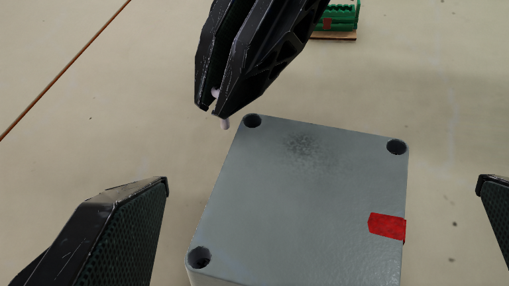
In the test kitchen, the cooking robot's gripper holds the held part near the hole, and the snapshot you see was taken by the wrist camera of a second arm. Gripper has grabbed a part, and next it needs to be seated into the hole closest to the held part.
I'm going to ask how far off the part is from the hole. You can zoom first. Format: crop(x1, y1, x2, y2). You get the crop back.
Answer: crop(160, 40, 270, 150)
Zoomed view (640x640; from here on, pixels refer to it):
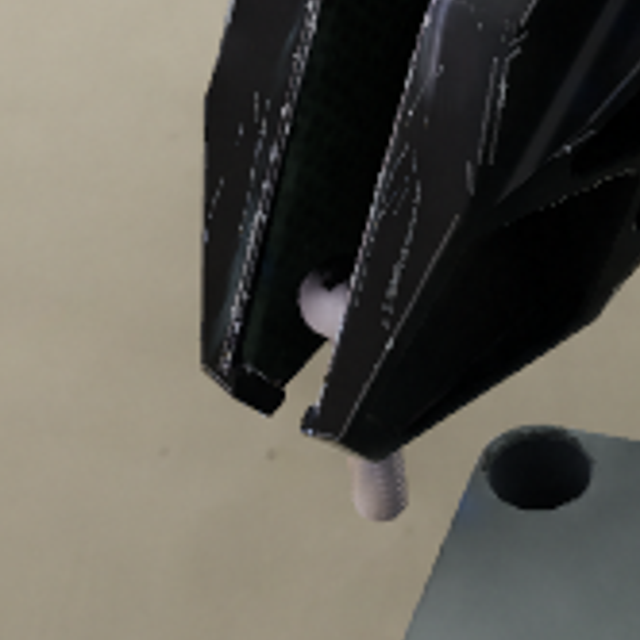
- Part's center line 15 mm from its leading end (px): [361, 366]
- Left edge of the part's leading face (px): [354, 510]
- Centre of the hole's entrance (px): [539, 469]
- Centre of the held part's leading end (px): [382, 507]
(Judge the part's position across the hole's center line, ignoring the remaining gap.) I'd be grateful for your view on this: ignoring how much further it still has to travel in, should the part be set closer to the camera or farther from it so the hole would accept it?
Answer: farther
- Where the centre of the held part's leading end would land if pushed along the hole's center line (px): [382, 511]
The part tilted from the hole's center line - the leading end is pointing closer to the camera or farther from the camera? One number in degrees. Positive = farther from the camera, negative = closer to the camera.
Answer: -1
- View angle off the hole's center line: 43 degrees
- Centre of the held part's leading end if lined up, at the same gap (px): [539, 465]
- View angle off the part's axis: 43 degrees
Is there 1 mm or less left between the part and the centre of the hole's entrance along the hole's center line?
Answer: Yes
